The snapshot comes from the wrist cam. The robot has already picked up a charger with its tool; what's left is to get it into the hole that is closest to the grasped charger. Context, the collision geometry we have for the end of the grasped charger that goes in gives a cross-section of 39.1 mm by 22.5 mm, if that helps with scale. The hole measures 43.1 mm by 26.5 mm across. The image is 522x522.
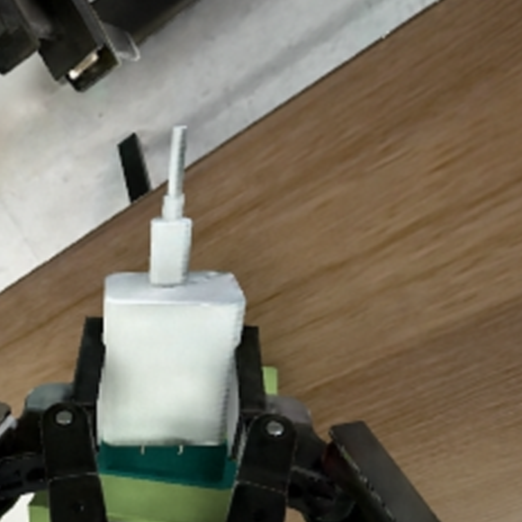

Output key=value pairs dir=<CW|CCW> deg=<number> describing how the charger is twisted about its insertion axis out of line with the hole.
dir=CCW deg=16

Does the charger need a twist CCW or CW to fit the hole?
It needs a 16° twist CW.

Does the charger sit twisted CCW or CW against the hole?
It sits twisted 16° CCW.

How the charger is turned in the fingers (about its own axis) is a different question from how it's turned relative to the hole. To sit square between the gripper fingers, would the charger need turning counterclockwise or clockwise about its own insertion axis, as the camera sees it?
Clockwise

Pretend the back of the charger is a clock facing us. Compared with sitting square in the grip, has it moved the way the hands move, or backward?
It has moved backward, 8°.

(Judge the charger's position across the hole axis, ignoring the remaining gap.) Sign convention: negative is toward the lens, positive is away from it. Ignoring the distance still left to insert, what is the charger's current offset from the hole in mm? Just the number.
2.5

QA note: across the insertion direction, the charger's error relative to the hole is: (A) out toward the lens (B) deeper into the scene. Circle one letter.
B

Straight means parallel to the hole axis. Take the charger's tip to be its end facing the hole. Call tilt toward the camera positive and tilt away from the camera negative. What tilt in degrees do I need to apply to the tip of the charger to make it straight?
+5°

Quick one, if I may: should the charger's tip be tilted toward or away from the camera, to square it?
Toward

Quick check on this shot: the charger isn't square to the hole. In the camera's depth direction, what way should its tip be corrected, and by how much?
Toward the camera, 5°
